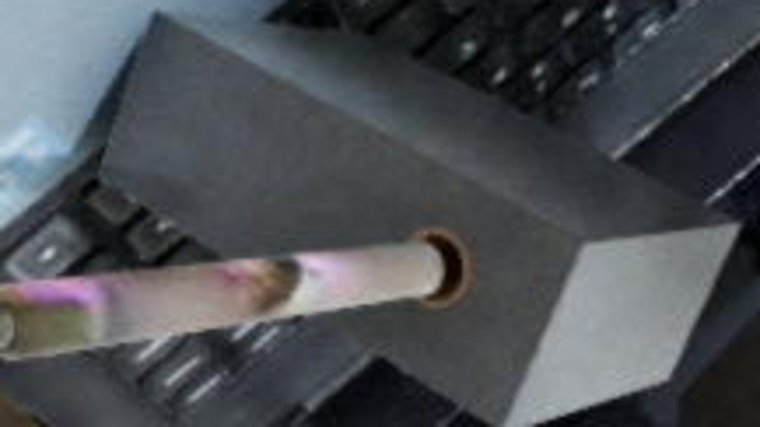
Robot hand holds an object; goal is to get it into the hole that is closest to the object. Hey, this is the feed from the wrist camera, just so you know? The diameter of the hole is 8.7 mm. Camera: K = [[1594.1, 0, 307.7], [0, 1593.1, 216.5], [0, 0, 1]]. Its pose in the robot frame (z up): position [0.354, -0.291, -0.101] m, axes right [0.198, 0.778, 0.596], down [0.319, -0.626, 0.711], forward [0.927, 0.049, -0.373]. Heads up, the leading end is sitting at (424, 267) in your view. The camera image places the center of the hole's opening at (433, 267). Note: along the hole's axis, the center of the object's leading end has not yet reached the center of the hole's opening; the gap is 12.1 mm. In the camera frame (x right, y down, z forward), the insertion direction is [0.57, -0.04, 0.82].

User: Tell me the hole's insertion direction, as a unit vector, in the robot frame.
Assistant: [0.86, 0.51, 0.00]
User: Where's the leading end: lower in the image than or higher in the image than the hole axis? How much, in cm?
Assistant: 0.0 cm
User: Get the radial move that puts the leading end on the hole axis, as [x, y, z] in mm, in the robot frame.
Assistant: [2.4, -4.0, -3.3]
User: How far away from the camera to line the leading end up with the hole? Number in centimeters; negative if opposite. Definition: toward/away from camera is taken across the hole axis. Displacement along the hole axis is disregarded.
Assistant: 0.6
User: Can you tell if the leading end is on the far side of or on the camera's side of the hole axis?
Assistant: camera's side
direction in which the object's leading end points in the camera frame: [0.55, -0.04, 0.83]
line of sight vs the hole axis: 30 deg
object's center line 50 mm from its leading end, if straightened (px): (161, 303)
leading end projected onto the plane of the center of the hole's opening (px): (472, 261)
